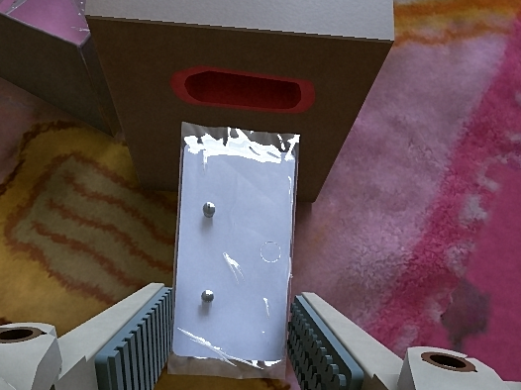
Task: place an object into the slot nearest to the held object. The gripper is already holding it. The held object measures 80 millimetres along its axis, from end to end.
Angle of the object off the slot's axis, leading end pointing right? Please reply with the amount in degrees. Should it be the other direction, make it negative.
2

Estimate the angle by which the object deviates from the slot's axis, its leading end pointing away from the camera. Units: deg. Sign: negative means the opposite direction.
-7

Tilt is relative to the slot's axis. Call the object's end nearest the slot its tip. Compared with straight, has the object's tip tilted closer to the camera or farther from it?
Closer to the camera.

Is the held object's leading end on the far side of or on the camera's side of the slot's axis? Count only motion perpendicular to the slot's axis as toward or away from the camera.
camera's side

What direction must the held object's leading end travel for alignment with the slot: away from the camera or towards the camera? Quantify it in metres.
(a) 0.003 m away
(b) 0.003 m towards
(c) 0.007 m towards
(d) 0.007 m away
d

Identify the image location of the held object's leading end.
(241, 128)

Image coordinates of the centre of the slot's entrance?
(243, 90)

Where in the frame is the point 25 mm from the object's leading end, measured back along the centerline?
(236, 205)

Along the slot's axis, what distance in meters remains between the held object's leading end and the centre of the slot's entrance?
0.022 m

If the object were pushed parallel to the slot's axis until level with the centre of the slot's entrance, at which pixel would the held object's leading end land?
(243, 69)
